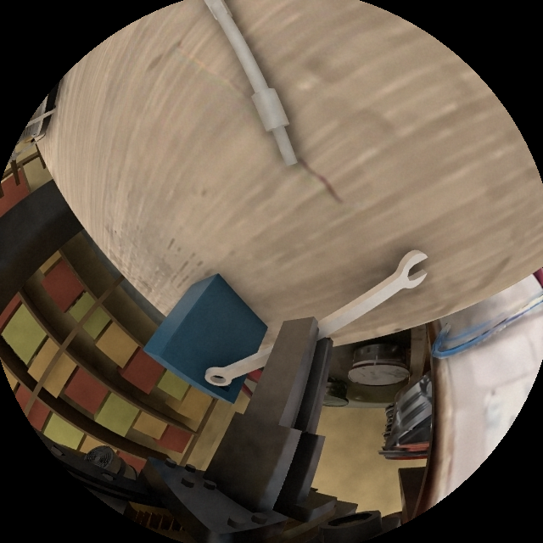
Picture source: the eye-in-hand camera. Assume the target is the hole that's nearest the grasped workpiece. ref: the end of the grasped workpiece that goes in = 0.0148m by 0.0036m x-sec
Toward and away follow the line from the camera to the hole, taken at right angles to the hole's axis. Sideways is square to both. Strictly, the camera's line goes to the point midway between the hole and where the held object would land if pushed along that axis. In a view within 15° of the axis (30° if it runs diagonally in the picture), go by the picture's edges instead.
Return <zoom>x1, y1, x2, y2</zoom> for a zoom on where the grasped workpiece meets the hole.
<zoom>150, 340, 280, 470</zoom>
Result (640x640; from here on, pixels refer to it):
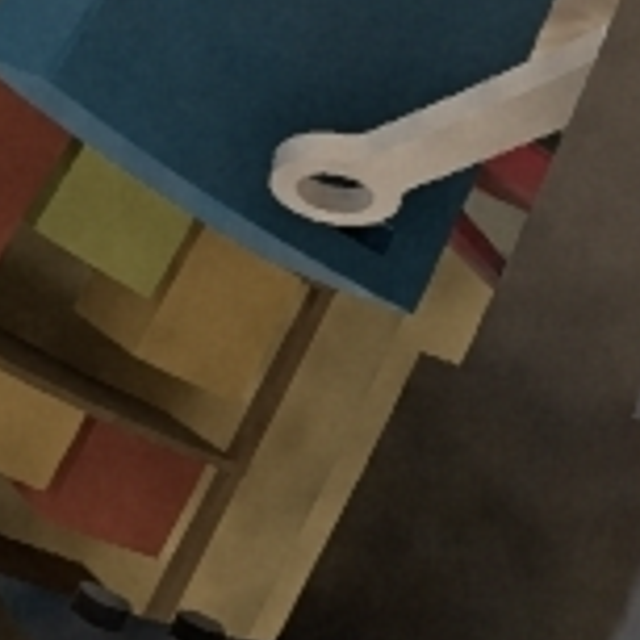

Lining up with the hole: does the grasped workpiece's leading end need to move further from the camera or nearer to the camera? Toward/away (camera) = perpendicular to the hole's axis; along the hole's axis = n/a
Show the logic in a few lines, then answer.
Leading end at (293,197), hole at (348,218)
Gap along the axis ≈ 3.8 mm
Pushed straight in, it lands at (276,191)
Its miss has a component of 76.5 px nearer to the camera
Scale that way ≈ 6.66 px/mm
Offset = 76.5 / 6.66 = 11.5 mm
Final answer: further

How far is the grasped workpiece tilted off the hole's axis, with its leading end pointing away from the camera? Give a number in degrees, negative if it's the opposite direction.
-5

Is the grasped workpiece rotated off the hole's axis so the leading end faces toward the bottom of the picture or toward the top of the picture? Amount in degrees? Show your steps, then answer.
Leading end at (293,197)
30 mm back along its center line: (489,118)
If it were straight, that would be at (465,242)
The difference has a component of 128.7 px toward the top of the picture
At about 9.7 px/mm, that's 128.7 / 9.7 = 13.3 mm
Its back end leans asin(13.3 / 30) = 26° that way, so its leading end points toward the bottom of the picture
Final answer: down, 26°
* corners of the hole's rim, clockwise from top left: (312,176), (396,229), (383,257), (297,205)
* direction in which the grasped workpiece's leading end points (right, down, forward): [-0.81, 0.53, 0.23]
